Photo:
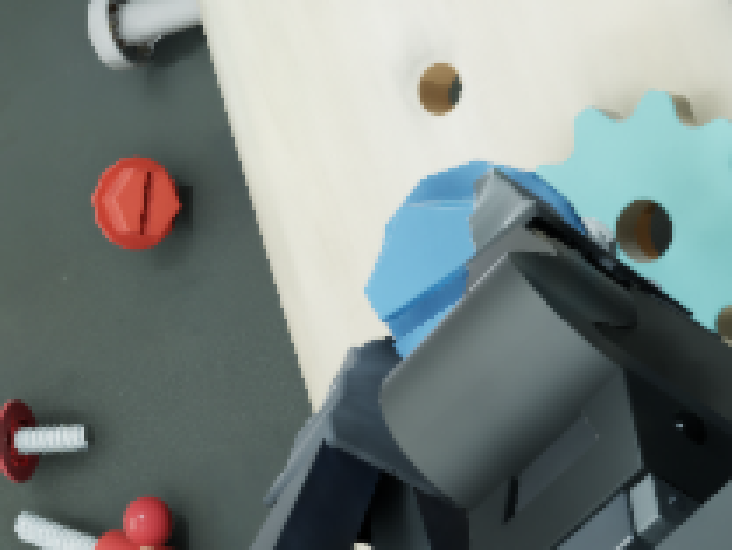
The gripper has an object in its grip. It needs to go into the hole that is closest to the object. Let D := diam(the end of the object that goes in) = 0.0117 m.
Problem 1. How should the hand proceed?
Tilt the object's back end 5° up in the image and 8° farther from the camera, pivoting on its leading end. Move the object 3.1 mm up in the image and 2.9 mm closer to the camera. Then slide it straight in.
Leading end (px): (589, 247)
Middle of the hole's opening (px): (643, 230)
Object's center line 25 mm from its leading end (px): (536, 263)
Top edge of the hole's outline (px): (643, 198)
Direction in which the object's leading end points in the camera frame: [0.41, -0.14, 0.90]
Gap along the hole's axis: 16.2 mm
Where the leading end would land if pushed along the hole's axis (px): (630, 247)
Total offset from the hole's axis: 4.2 mm
